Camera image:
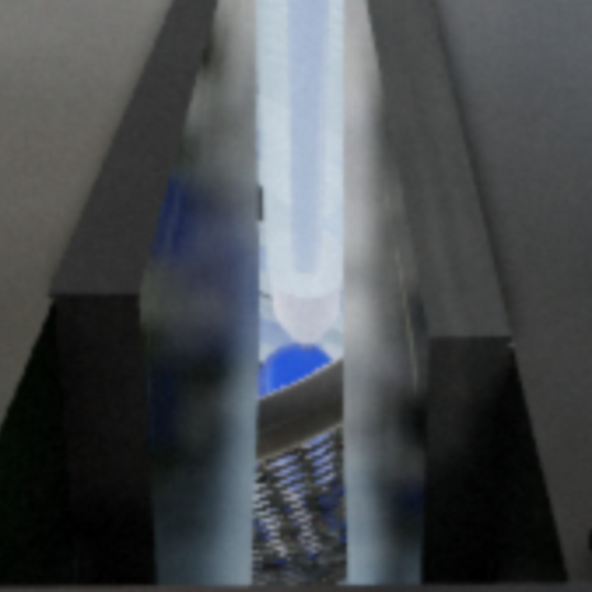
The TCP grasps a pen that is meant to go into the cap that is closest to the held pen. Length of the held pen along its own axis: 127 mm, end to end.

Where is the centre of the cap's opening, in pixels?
(298, 381)

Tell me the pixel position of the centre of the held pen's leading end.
(306, 349)

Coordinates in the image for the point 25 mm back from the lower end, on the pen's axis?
(307, 259)

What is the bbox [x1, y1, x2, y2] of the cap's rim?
[265, 350, 331, 412]

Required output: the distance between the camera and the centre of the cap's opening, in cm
22.0 cm

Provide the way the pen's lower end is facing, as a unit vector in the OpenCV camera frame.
[-0.09, 0.38, 0.92]

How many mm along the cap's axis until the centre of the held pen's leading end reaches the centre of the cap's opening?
19 mm

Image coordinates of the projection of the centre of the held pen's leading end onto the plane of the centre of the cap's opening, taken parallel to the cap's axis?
(307, 405)

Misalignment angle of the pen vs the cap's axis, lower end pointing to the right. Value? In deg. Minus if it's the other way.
0

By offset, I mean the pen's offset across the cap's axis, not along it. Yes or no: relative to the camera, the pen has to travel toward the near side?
No

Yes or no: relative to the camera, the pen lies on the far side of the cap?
No
